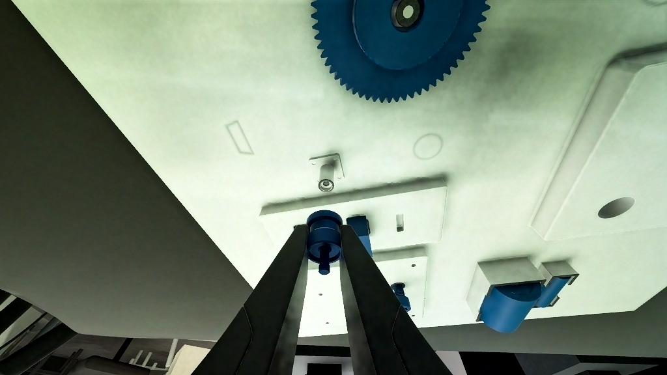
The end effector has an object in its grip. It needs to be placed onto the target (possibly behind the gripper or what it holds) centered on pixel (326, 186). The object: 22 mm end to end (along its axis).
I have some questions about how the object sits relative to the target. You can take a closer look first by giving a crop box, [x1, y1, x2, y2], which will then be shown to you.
[230, 140, 380, 290]
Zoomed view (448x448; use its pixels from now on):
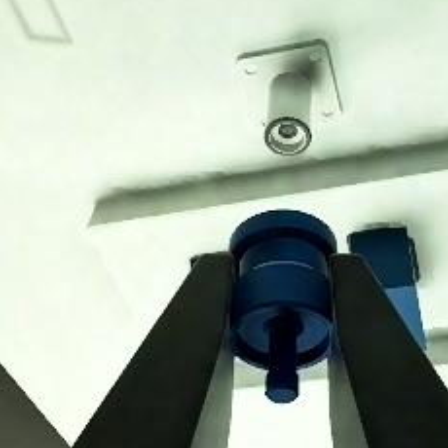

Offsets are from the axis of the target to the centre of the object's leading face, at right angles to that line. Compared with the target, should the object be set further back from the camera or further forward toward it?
Further back

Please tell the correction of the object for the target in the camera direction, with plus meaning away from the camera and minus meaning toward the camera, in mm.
+3.4 mm

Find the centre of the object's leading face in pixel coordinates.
(283, 245)

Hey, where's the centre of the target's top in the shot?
(287, 138)

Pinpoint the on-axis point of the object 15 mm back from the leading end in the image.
(281, 338)

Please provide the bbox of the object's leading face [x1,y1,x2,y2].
[229, 206, 337, 281]

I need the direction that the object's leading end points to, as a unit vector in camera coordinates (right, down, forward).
[-0.02, -0.61, 0.79]

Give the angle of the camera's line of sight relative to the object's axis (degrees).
46

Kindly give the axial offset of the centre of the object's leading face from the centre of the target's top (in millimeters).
29.0

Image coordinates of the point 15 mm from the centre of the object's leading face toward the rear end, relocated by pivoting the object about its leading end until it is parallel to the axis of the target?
(278, 338)

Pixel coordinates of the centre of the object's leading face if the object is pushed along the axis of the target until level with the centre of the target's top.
(289, 122)
